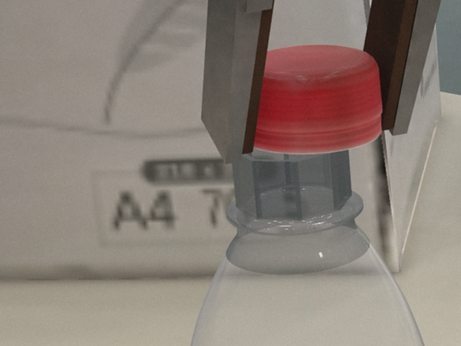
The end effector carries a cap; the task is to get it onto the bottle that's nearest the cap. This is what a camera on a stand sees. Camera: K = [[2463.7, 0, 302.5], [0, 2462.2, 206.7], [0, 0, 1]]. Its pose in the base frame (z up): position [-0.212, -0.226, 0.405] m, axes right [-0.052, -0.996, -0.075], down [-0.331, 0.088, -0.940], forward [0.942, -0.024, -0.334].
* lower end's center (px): (312, 135)
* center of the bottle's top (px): (289, 144)
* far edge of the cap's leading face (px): (310, 117)
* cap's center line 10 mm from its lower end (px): (310, 93)
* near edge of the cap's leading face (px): (314, 154)
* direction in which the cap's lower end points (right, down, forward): [0.05, 0.95, 0.30]
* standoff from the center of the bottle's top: 2.9 mm
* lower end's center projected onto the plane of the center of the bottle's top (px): (313, 147)

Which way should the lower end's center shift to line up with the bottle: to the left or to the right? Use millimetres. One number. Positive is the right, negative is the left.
-5.4

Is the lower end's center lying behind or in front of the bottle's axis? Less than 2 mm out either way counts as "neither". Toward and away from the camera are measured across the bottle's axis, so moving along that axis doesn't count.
in front

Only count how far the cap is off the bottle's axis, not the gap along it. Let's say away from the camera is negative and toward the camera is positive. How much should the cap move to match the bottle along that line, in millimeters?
-3.8 mm

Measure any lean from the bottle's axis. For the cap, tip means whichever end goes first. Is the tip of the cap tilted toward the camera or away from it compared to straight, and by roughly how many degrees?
Toward the camera, 2°

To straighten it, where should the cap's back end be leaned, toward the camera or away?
It should be leaned toward the camera.

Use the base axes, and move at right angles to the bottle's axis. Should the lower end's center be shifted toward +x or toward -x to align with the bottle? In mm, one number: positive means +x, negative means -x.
4.0

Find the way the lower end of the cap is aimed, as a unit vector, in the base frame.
[-0.04, 0.03, -1.00]

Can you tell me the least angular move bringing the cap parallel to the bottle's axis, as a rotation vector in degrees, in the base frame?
[-2, -2, 0]
